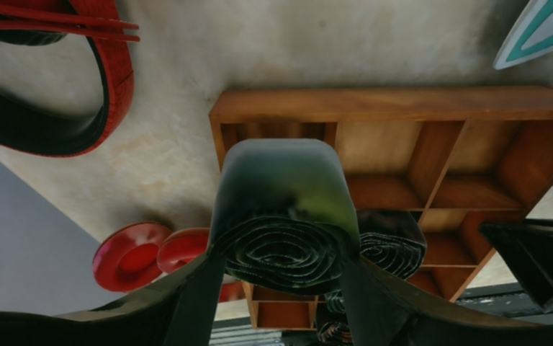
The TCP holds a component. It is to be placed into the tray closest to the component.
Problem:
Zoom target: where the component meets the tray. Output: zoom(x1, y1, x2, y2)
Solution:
zoom(160, 106, 400, 346)
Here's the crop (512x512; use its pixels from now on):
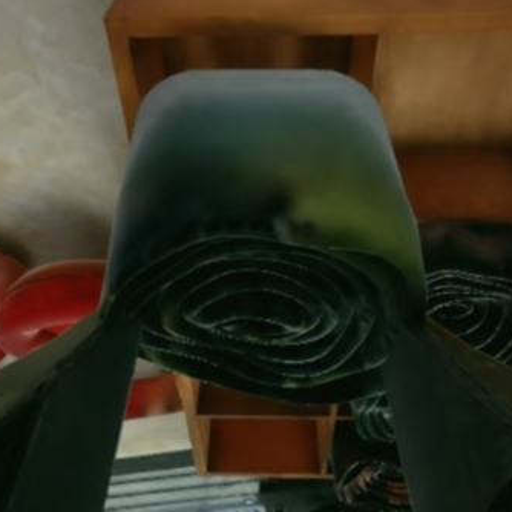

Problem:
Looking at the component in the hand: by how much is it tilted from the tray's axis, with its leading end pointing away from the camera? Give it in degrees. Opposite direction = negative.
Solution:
-5

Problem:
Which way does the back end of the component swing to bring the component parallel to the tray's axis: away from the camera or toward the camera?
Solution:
Toward
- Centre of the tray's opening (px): (254, 138)
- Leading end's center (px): (258, 164)
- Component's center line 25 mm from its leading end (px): (257, 222)
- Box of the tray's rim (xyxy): [127, 33, 379, 217]
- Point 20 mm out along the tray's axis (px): (253, 173)
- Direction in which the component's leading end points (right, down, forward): [0.03, -0.67, 0.74]
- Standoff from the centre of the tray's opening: 16.4 mm
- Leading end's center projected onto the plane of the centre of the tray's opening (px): (259, 136)
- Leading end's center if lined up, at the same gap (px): (253, 166)
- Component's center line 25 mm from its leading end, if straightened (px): (257, 217)
